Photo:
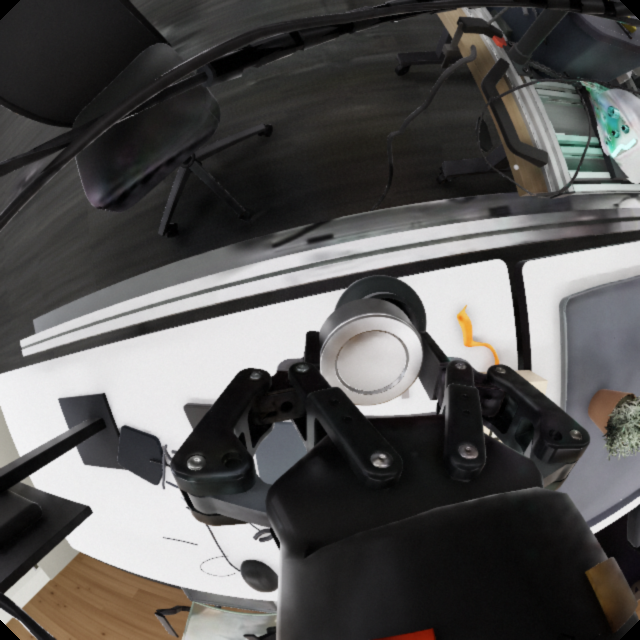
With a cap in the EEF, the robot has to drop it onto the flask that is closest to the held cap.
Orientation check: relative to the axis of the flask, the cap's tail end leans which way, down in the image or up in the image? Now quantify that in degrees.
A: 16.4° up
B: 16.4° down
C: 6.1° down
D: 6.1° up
B
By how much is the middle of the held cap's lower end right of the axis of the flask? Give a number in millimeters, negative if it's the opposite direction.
-12.5
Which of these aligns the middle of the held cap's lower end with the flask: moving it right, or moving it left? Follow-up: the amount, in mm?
right, 12.5 mm
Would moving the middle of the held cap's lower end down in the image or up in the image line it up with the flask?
up
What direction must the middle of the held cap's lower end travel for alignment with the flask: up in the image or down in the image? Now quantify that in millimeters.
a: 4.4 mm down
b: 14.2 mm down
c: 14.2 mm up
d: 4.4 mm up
d
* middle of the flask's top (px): (385, 333)
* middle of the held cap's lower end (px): (366, 344)
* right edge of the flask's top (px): (424, 333)
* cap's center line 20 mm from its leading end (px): (372, 362)
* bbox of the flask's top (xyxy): [347, 293, 424, 370]
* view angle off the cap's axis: 29.7°
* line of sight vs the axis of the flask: 11.4°
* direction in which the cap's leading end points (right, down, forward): [-0.01, -0.40, 0.92]
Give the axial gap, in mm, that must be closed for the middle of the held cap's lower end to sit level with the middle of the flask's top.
Hard to tell from nearly end-on: probably 3 to 23 mm. A side view would help.
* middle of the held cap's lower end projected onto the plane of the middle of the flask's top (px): (365, 339)
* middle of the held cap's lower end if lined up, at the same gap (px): (388, 337)
